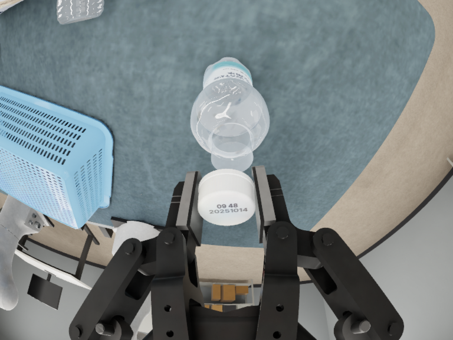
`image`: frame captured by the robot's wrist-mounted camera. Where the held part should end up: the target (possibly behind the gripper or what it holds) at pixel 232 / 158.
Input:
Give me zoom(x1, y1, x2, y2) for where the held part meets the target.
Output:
zoom(160, 130, 280, 250)
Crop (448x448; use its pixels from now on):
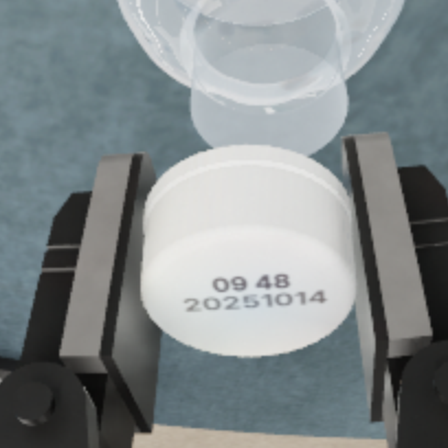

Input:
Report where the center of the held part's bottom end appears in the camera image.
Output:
(248, 221)

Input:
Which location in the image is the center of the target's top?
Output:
(269, 108)

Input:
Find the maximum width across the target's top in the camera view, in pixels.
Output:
158 px

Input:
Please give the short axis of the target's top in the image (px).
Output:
120 px

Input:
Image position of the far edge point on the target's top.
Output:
(270, 164)

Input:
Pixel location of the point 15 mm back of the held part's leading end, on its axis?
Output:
(248, 304)

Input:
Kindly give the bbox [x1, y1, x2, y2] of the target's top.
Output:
[190, 43, 348, 164]

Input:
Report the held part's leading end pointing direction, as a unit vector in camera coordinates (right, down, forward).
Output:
[0.00, -0.67, 0.74]

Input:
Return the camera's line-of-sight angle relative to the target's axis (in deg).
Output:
40.5 deg

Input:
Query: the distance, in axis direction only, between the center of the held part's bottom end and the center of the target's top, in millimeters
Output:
17.3 mm

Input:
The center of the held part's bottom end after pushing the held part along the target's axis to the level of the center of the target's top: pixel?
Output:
(246, 140)

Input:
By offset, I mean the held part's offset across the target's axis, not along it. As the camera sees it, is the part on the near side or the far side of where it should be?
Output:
the far side

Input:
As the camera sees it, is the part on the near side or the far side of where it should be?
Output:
the far side

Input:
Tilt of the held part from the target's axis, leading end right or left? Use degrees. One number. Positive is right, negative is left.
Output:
0.5

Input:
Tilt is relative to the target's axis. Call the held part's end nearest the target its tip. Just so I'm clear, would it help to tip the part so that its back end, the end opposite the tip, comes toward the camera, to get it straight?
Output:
No

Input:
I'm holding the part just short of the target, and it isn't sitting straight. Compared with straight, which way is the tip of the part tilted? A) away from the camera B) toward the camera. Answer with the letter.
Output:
A
